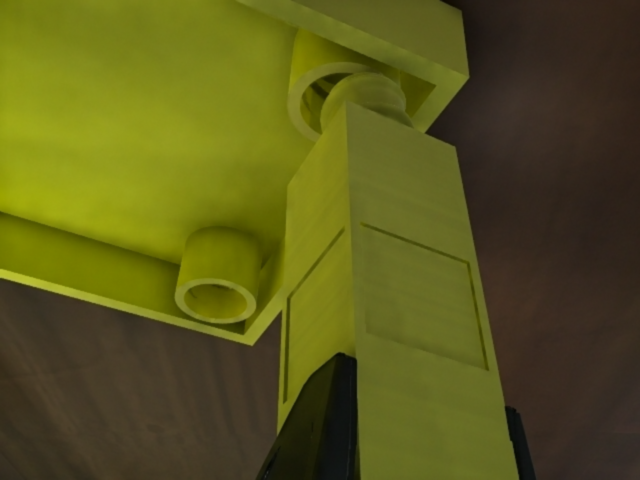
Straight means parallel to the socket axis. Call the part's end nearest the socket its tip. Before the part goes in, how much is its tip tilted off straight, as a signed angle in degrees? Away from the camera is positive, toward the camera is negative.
+4°
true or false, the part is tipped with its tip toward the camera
false
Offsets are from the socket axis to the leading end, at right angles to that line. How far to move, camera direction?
8.1 mm away from the camera.
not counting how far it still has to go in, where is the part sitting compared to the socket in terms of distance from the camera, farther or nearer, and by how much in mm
nearer, 8.1 mm
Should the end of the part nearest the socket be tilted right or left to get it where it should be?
right
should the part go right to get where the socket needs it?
no
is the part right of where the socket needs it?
yes
